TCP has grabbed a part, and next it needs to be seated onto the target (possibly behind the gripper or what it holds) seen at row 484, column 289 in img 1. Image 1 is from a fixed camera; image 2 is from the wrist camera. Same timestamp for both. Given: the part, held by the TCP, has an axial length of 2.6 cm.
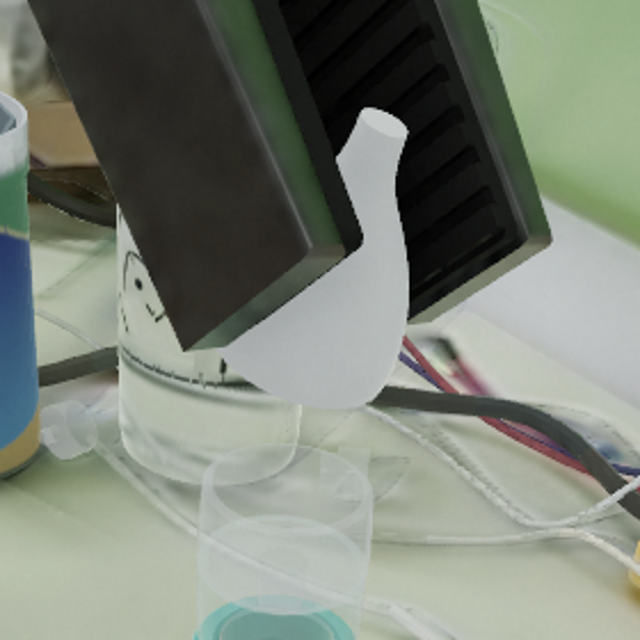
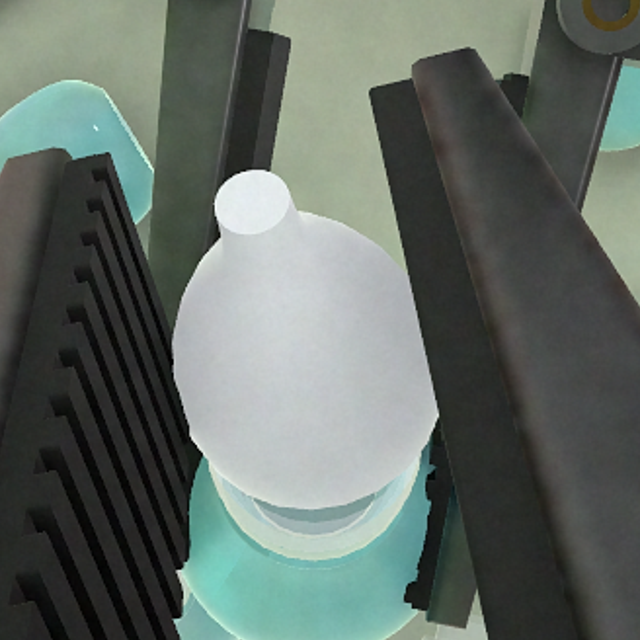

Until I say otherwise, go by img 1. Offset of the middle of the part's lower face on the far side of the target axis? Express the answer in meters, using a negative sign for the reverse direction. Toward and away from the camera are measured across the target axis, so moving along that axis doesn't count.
0.0003
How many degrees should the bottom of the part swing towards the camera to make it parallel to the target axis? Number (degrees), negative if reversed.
8
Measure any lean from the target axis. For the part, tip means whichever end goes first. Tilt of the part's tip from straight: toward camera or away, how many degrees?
Away, 8°
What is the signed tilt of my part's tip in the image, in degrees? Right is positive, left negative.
-13°
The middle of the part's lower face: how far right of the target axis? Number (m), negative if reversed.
-0.0003
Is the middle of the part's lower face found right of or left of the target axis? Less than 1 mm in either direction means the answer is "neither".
neither
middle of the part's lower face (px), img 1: (297, 347)
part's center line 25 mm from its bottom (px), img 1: (380, 133)
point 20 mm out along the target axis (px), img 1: (302, 321)
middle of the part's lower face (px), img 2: (314, 388)
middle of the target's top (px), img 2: (314, 424)
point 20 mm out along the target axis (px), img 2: (313, 373)
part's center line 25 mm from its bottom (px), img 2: (256, 210)
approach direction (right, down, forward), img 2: [0.02, 0.30, 0.95]
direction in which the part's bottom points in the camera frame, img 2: [0.16, 0.50, 0.85]
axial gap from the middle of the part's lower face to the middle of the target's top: 0.0169 m
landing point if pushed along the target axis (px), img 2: (315, 429)
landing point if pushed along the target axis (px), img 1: (286, 482)
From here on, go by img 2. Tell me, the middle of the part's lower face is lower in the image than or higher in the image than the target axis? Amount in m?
lower, 0.0004 m
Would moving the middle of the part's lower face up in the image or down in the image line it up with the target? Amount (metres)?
up, 0.0004 m
